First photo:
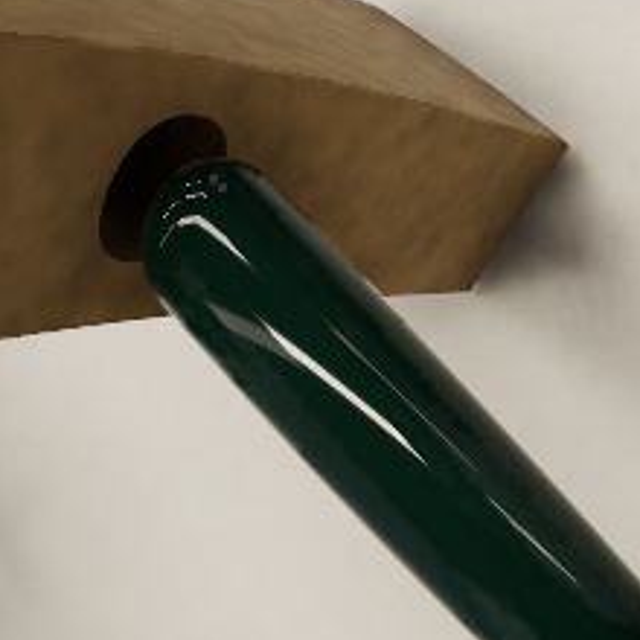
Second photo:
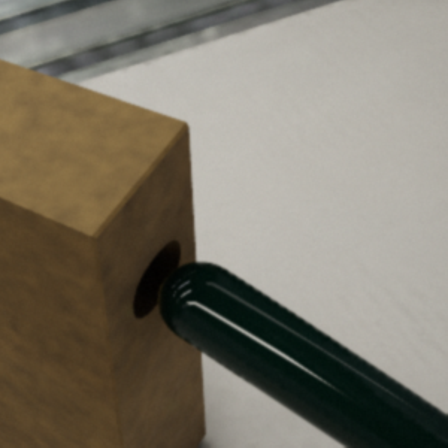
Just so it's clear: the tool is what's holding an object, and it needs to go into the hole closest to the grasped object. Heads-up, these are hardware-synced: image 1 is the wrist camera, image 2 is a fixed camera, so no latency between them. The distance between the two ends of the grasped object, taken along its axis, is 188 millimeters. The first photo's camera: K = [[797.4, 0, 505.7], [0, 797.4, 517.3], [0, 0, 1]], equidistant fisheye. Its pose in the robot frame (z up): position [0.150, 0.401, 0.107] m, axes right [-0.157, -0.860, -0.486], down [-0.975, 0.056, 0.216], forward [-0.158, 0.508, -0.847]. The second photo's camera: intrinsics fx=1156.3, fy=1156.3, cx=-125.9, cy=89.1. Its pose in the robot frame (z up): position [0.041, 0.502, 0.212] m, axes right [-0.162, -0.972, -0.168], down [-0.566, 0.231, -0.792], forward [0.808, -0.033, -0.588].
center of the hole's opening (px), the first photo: (162, 191)
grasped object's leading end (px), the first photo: (171, 194)
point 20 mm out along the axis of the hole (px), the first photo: (283, 327)
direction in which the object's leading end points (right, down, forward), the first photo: [-0.68, -0.73, 0.01]
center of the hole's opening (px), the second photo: (157, 279)
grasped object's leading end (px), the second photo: (168, 279)
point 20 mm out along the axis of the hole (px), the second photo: (269, 328)
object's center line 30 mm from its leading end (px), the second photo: (330, 387)
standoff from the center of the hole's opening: 1.7 mm
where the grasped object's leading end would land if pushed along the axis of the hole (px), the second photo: (159, 275)
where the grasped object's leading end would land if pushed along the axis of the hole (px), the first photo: (163, 184)
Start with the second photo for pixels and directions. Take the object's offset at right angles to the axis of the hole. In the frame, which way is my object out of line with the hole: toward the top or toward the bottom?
top
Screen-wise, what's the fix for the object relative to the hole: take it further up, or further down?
Take it further down on the screen.
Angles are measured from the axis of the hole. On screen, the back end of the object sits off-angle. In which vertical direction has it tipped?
Down
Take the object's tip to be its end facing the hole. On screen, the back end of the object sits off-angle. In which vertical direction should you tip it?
Up
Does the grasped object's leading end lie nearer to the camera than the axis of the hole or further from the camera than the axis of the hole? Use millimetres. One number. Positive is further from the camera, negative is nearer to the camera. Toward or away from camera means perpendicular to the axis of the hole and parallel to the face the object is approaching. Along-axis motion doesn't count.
0.2
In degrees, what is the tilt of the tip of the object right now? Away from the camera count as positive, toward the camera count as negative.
-4.1°
